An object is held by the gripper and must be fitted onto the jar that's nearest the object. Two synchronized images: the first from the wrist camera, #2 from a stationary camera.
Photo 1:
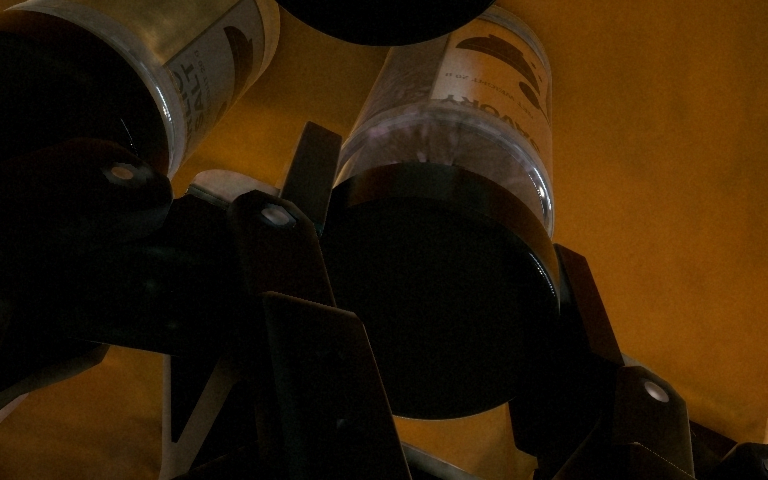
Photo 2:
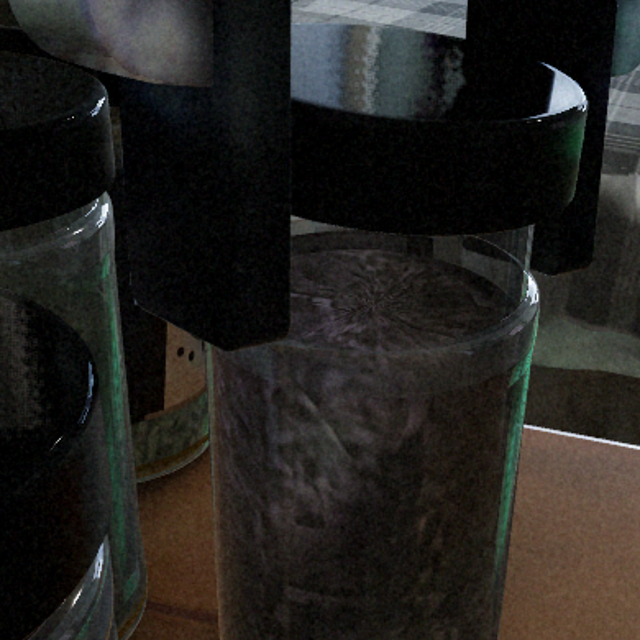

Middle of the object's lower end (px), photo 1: [424, 277]
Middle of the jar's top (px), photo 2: [374, 272]
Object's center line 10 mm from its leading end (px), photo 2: [399, 84]

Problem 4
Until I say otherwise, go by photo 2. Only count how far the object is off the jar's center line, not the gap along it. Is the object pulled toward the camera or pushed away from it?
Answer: pulled

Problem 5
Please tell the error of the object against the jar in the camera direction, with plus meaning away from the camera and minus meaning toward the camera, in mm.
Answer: -0.6 mm
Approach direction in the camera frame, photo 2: [-0.11, 0.87, 0.48]
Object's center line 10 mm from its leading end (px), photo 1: [417, 314]
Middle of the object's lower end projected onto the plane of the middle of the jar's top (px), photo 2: [389, 275]
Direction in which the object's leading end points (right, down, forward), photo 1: [0.16, -0.55, 0.82]
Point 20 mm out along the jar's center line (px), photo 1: [419, 285]

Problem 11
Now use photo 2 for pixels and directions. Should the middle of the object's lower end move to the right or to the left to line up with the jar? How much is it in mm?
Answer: 1.9 mm left

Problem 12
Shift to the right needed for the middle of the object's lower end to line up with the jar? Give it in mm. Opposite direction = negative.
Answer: -1.9
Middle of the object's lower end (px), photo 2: [393, 165]
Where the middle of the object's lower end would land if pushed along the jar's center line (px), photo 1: [434, 233]
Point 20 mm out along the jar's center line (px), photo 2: [379, 121]
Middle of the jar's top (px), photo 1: [434, 224]
